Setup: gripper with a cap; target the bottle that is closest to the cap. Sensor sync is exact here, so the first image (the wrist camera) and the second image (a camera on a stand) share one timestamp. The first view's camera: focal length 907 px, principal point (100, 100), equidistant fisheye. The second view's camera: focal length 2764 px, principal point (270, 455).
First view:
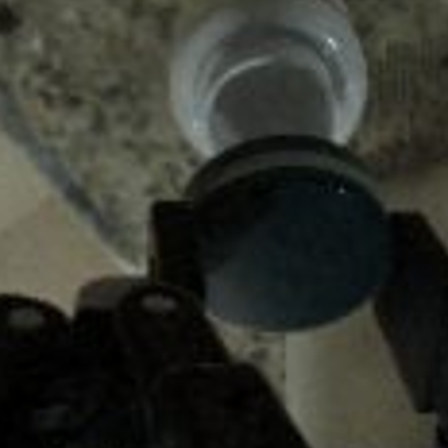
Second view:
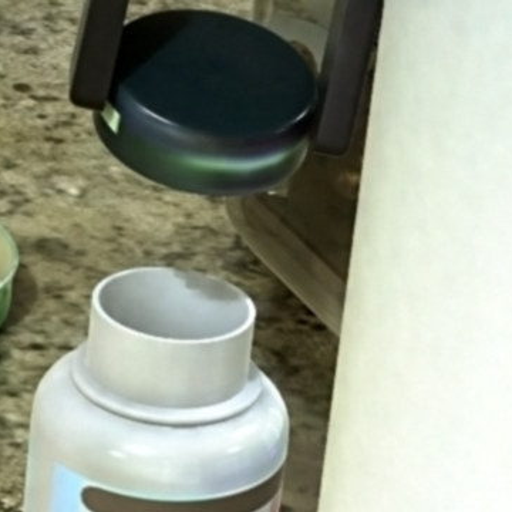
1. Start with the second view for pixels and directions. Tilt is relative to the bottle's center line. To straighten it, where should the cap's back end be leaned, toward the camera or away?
It should be leaned away from the camera.
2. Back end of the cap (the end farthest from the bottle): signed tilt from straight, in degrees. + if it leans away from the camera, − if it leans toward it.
-12.9°
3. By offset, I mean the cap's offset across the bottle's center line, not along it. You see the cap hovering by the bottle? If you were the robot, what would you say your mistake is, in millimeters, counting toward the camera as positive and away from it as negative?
+3.0 mm
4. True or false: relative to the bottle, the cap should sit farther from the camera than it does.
True
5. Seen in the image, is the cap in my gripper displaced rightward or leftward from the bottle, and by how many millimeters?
Rightward, 1.1 mm
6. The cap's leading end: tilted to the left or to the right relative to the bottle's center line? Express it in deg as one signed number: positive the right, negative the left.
-4.5
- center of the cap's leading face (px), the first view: (280, 216)
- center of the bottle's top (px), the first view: (271, 123)
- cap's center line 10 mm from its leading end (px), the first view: (284, 253)
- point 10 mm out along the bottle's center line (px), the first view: (273, 141)
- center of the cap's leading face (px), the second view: (199, 129)
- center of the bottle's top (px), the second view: (174, 304)
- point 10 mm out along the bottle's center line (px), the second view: (179, 257)
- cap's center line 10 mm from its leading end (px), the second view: (209, 85)
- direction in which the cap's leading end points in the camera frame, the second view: [-0.19, 0.72, 0.67]
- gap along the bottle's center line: 38.1 mm
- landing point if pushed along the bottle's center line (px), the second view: (178, 311)
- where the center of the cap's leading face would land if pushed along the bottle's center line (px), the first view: (274, 136)
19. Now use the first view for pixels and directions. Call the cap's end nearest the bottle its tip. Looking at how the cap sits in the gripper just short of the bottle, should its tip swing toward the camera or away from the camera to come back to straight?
Its tip should swing 13.6° away from the camera.
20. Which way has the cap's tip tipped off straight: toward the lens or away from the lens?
Toward the lens, by 13.6°.
